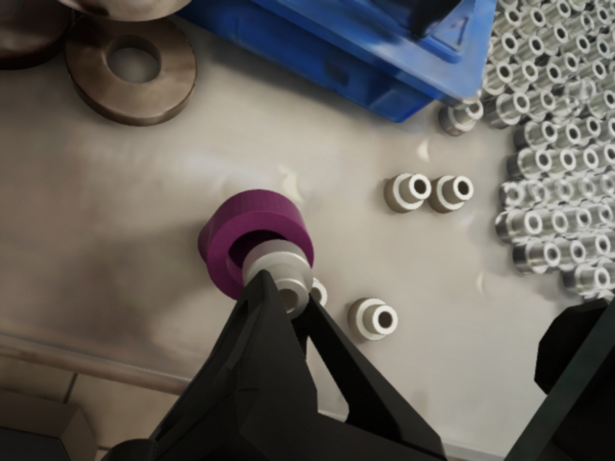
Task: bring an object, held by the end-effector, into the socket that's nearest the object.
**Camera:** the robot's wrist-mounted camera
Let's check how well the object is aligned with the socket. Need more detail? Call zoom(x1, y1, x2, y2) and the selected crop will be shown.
zoom(200, 160, 370, 330)
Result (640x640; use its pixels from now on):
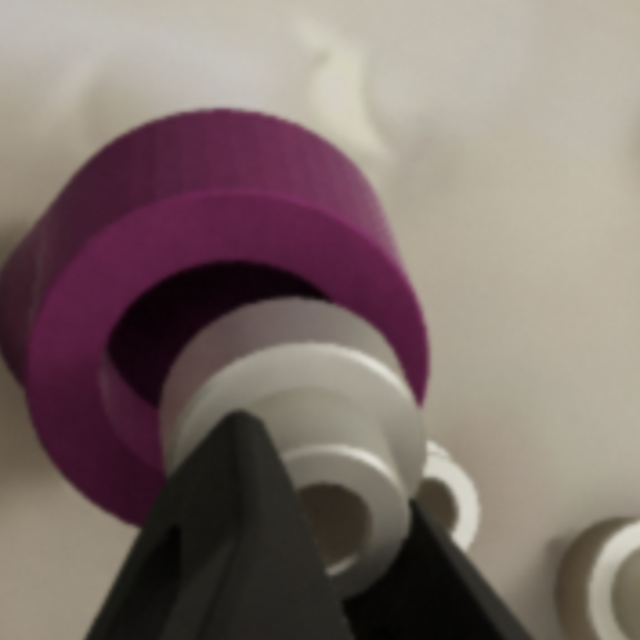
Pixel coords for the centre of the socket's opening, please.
(231, 377)
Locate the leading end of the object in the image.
(284, 411)
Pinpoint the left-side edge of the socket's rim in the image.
(101, 396)
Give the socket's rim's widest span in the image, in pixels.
259
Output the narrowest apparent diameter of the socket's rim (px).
224
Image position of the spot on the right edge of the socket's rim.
(358, 358)
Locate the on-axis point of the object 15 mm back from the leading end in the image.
(302, 476)
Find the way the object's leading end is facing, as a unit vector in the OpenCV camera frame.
[-0.20, -0.39, 0.90]
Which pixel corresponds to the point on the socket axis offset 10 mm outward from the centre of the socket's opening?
(235, 418)
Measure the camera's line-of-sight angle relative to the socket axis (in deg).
29
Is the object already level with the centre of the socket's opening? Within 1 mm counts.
no
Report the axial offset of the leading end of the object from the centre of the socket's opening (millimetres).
11
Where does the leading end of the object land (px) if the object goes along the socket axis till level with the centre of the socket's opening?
(277, 367)
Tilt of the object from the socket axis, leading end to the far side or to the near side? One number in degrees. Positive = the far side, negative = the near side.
1
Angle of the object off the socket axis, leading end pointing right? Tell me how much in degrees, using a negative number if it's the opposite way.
-3
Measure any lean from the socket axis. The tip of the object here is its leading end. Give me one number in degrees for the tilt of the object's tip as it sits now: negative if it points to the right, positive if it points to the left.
+3°
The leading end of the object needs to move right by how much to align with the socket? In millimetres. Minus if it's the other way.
-6
